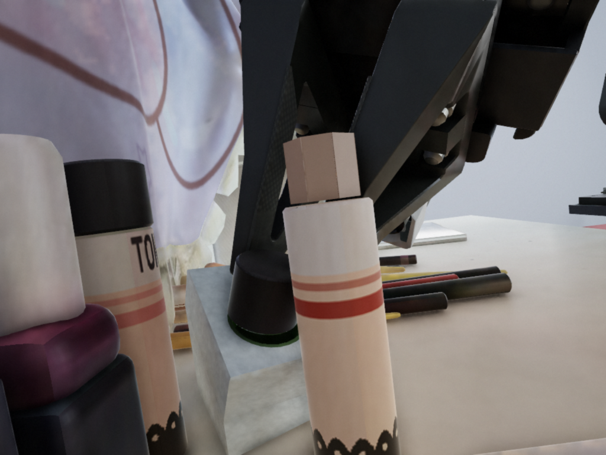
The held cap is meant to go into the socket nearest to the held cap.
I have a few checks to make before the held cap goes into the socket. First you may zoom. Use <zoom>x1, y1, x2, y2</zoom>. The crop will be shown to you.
<zoom>200, 220, 360, 380</zoom>
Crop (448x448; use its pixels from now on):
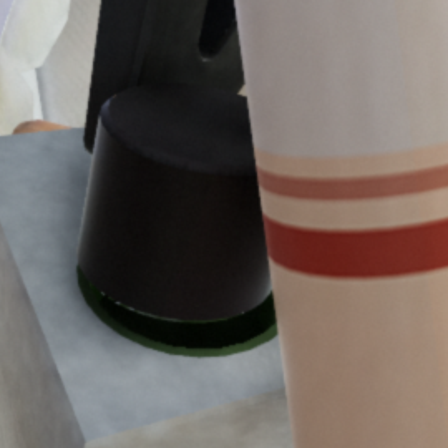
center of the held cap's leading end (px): [175, 266]
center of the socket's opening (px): [190, 273]
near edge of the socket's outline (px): [177, 347]
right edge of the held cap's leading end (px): [273, 284]
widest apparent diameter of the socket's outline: 203 px
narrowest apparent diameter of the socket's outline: 134 px
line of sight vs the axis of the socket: 50.3 degrees
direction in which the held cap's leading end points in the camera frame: [-0.21, 0.94, 0.27]
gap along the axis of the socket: 1.8 mm
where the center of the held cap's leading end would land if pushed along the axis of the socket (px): [173, 281]
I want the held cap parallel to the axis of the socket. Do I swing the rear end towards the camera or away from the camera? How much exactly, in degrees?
towards, 8.3 degrees
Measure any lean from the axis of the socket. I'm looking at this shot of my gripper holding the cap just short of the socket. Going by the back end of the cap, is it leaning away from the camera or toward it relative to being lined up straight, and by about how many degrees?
Away from the camera, 8.3°
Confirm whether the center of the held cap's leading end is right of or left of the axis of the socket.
left
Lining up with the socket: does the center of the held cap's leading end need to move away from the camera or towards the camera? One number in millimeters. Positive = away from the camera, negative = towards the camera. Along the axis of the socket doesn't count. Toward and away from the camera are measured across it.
1.6
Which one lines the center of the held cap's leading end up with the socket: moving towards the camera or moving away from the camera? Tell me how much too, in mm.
away, 1.6 mm
